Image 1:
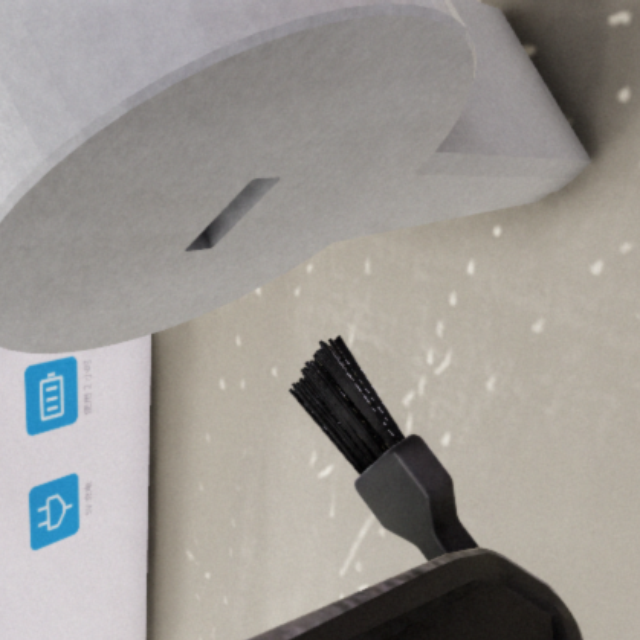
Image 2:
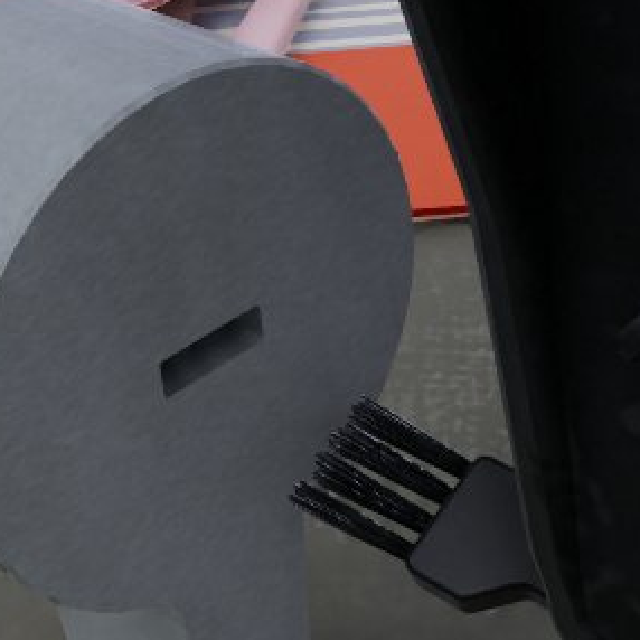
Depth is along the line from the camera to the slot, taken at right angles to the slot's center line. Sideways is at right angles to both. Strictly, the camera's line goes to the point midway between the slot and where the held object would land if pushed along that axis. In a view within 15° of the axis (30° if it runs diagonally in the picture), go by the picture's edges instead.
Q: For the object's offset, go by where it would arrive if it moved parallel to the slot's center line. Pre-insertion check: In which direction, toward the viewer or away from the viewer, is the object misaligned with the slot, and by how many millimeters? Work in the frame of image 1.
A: Away from the viewer, 2.7 mm
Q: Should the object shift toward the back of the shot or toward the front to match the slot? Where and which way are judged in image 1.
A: Toward the front
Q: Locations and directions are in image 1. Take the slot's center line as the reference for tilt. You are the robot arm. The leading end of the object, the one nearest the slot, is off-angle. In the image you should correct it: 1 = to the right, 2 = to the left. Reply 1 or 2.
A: 1
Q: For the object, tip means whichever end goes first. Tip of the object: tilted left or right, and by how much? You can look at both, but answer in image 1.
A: Left by 8°
